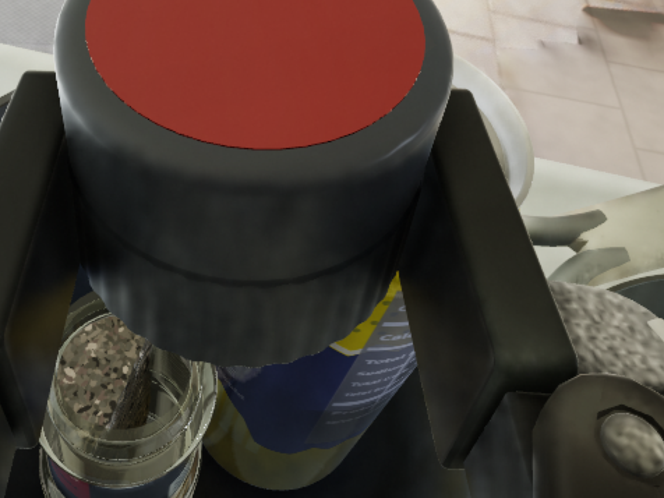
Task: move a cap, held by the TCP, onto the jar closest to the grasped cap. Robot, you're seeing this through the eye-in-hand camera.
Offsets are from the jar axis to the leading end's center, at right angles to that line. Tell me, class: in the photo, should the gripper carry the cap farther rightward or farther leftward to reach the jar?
It should carry it farther leftward.
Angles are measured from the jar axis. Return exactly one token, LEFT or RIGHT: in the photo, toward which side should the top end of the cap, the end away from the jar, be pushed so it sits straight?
RIGHT
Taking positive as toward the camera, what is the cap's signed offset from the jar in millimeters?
+4 mm
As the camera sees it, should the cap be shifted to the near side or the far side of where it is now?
the far side
